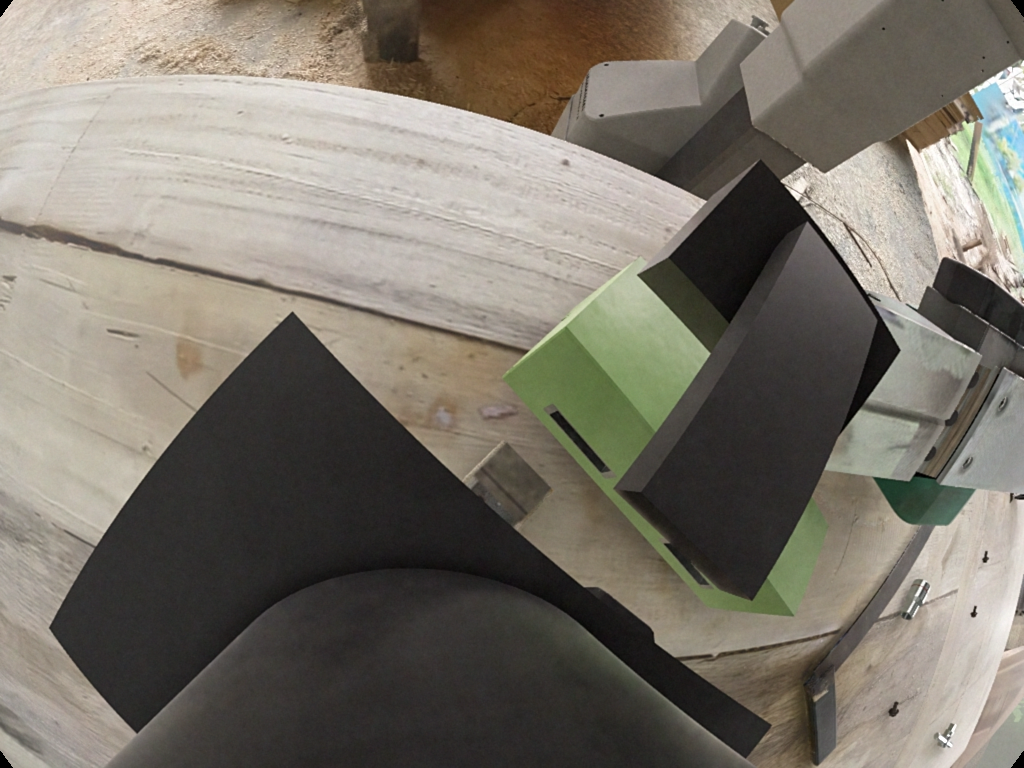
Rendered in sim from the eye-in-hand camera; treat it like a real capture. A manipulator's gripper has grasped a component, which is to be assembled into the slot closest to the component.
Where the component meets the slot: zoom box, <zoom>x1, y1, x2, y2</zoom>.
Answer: <zoom>440, 350, 610, 520</zoom>
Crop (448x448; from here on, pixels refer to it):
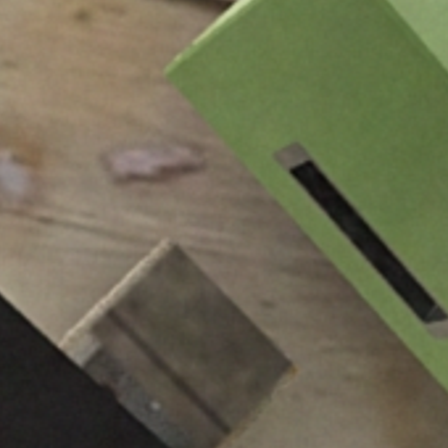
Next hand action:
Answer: Swing the component's rear end 4 degrees closer to the camera, pivoting on its leading end. Twist it 6 degrees clockwise, as seen from its rear end. Move the component 9.0 mm right and 10.7 mm closer to the camera. Then push it straight in.
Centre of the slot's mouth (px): [369, 245]
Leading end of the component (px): [233, 304]
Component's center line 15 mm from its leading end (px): [161, 378]
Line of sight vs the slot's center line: 61 degrees
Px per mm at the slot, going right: 7.1
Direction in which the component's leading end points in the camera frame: [0.67, -0.62, 0.40]
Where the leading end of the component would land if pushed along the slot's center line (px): [299, 230]
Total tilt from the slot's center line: 4 degrees
